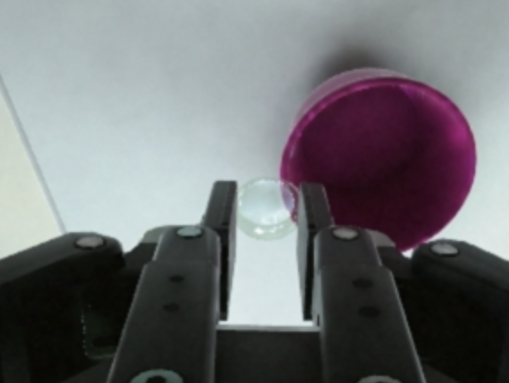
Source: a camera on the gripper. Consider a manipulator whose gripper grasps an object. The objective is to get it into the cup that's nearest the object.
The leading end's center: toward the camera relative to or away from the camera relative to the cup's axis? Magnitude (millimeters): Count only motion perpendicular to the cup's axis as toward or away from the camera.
Toward, 10.3 mm
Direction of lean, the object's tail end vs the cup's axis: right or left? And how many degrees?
Left, 5°
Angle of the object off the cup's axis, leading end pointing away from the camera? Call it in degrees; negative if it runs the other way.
-4
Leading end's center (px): (267, 203)
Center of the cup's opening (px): (379, 175)
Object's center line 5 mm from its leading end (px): (267, 214)
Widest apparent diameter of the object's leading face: 70 px
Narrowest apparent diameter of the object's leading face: 58 px
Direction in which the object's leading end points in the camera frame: [-0.03, -0.58, 0.81]
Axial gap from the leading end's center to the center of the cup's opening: 15.5 mm
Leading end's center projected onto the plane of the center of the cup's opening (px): (264, 177)
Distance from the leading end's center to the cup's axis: 33.6 mm
